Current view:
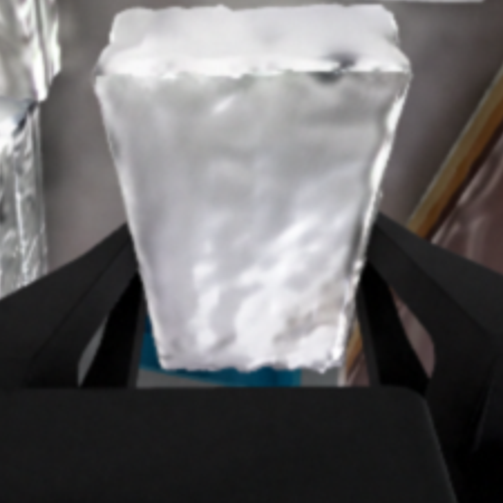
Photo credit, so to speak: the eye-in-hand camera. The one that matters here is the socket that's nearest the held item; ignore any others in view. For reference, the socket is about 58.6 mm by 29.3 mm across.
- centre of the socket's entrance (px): (215, 342)
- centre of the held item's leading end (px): (249, 339)
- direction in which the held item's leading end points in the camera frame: [0.00, 0.67, 0.74]
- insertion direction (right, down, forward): [-0.19, 0.66, 0.73]
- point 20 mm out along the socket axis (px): (224, 311)
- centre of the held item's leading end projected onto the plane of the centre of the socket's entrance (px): (235, 376)
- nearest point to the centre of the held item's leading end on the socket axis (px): (226, 304)
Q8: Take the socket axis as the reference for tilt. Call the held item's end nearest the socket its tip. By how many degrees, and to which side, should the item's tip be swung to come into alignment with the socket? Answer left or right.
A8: 11 degrees, left
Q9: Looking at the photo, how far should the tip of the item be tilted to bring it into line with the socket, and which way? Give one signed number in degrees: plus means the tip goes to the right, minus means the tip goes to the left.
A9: -11°
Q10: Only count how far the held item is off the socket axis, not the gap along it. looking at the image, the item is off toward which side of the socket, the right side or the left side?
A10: the right side
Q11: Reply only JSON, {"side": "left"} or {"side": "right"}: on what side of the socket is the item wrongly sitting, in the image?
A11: {"side": "right"}
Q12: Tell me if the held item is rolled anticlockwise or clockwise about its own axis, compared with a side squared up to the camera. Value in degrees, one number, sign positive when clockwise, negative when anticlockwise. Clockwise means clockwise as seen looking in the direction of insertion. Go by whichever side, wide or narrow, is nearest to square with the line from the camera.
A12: -1
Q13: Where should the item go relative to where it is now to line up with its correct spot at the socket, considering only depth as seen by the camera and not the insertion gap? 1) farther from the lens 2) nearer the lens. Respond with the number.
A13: 1
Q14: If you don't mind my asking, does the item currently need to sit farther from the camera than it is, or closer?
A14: farther
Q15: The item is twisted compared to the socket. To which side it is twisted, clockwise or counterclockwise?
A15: Counterclockwise
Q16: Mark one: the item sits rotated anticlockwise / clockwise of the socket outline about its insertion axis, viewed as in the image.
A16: anticlockwise
